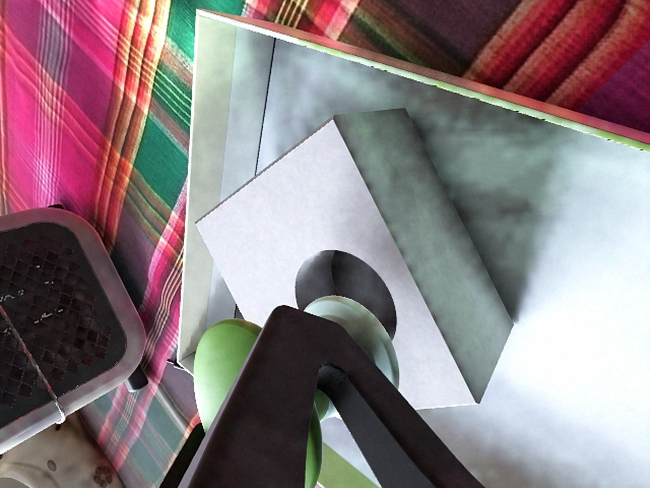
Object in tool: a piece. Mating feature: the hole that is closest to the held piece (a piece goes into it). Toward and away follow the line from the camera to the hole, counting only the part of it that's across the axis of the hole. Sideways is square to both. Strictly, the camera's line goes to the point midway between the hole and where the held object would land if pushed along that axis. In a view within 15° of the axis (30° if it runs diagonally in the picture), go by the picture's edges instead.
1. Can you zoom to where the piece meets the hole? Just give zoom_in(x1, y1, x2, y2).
zoom_in(270, 140, 580, 450)
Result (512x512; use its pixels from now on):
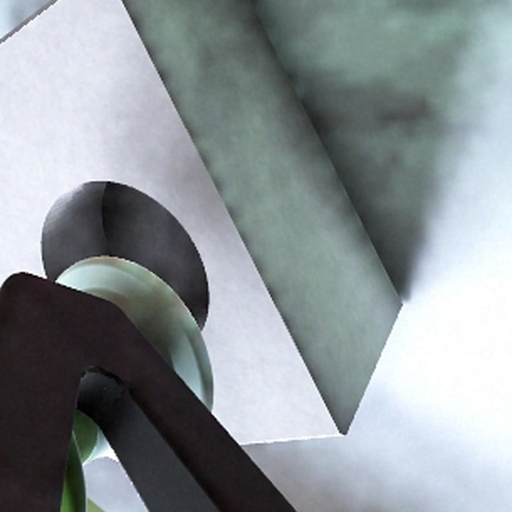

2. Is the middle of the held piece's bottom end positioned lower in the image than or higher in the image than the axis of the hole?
lower

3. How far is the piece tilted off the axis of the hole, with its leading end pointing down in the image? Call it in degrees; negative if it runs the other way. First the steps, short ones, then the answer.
Leading end at [123, 358]
10 mm back along its center line: [78, 384]
If it were straight, that would be at [85, 397]
The difference has a component of 14.2 px up in the image
At about 7.6 px/mm, that's 14.2 / 7.6 = 1.9 mm
Its rear end leans asin(1.9 / 10) = 11° that way, so its leading end points down in the image
Final answer: 11

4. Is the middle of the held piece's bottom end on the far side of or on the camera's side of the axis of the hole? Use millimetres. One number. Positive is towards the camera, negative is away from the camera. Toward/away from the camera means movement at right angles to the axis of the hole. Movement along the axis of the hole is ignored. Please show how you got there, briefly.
Leading end at [123, 358], hole at [118, 274]
Gap along the axis ≈ 14.0 mm
Pushed straight in, it lands at [168, 313]
Its miss has a component of 12.2 px towards the camera
Scale that way ≈ 4.49 px/mm
Offset = 12.2 / 4.49 = 2.7 mm
Final answer: 2.7
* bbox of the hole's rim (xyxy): [41, 180, 209, 362]
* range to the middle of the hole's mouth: 11.3 cm
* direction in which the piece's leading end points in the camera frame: [0.65, -0.13, 0.75]
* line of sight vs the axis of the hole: 43°
